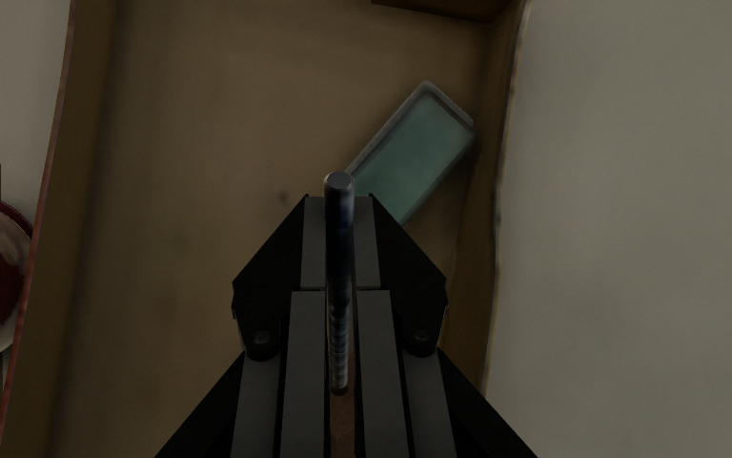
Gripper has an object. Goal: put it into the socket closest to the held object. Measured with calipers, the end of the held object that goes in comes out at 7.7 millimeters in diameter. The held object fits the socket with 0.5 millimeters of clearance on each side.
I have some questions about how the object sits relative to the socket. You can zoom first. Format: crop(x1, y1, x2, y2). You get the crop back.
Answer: crop(260, 298, 420, 458)
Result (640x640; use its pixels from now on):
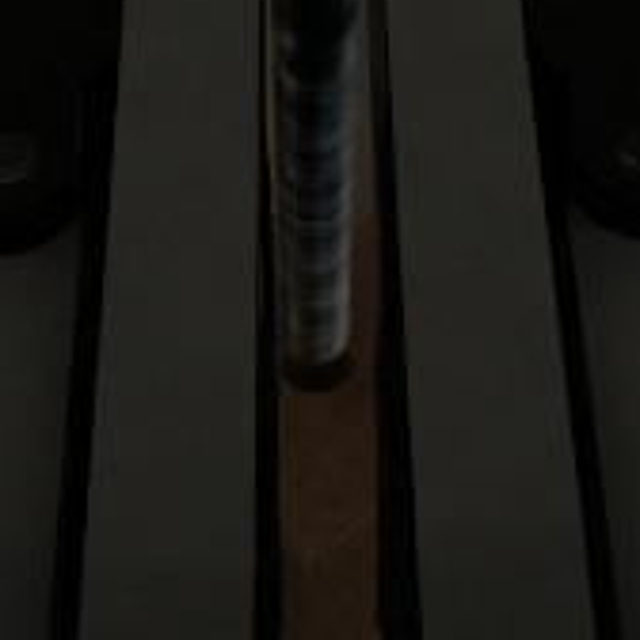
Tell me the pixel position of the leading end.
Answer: (314, 334)
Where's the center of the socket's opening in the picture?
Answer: (316, 364)
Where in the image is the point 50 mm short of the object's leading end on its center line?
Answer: (314, 134)
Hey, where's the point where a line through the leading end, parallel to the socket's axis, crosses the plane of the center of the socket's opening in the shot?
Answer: (313, 415)
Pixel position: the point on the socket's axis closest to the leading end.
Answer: (316, 284)
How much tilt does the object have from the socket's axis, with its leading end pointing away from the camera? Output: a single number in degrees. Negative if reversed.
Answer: +21
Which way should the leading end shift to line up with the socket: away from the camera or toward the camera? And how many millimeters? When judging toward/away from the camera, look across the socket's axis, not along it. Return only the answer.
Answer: away, 8 mm
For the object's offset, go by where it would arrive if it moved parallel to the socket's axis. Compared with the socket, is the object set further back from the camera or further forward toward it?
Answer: Further forward
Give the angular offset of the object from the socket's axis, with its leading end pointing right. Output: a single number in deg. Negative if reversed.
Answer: 0
